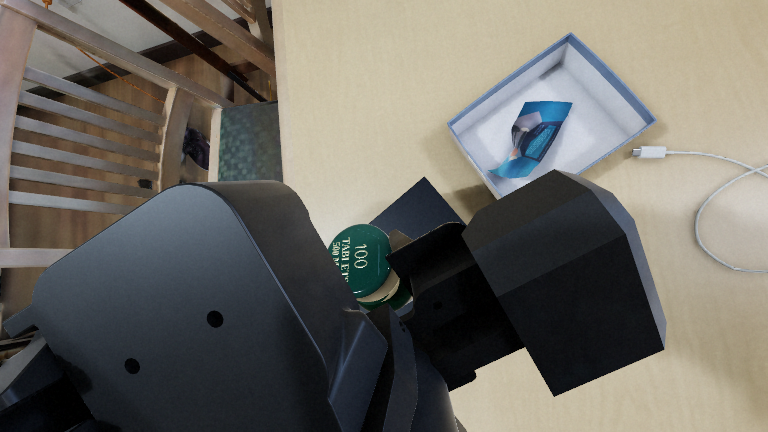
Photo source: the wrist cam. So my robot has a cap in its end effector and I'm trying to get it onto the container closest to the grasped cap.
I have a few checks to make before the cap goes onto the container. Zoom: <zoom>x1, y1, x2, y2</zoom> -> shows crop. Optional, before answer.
<zoom>300, 210, 460, 370</zoom>
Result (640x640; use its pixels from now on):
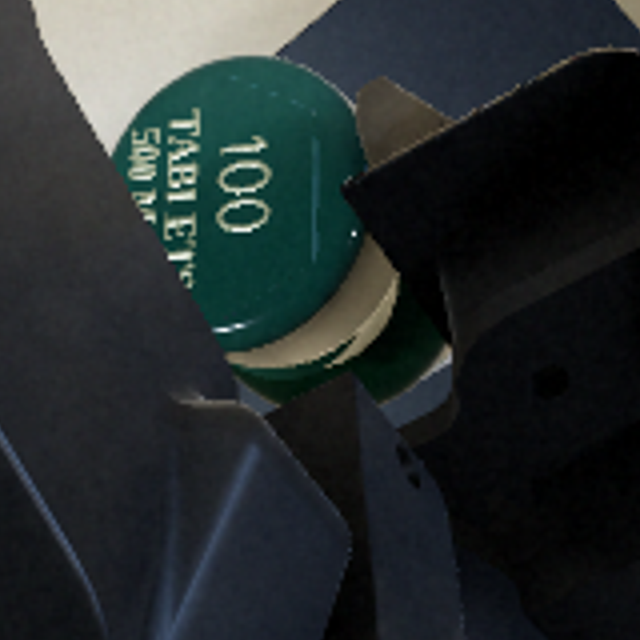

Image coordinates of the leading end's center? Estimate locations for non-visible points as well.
[279, 225]

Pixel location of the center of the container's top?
[278, 282]

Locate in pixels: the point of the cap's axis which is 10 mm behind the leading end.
[249, 209]

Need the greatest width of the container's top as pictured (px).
193

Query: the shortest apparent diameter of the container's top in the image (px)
180

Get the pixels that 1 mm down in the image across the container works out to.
6.2

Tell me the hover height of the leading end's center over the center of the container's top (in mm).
31

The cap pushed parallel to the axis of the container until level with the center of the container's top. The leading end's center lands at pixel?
[339, 220]

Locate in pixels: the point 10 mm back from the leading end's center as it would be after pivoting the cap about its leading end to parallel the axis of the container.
[256, 227]

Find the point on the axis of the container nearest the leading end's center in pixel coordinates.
[210, 297]

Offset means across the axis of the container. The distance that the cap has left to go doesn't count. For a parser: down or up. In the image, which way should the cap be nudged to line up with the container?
down

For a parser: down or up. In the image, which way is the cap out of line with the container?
up

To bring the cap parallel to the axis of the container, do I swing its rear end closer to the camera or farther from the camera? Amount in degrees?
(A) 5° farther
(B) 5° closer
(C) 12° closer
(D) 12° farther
B

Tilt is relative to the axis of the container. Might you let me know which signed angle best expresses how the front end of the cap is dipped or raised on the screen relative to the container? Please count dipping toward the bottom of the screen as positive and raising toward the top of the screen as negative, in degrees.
+15°

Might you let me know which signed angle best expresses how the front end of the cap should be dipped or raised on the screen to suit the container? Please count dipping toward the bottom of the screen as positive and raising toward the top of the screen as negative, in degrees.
-15°

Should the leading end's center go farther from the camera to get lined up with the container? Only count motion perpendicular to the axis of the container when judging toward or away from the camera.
yes

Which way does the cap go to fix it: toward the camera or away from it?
Away from the camera, 12 mm.
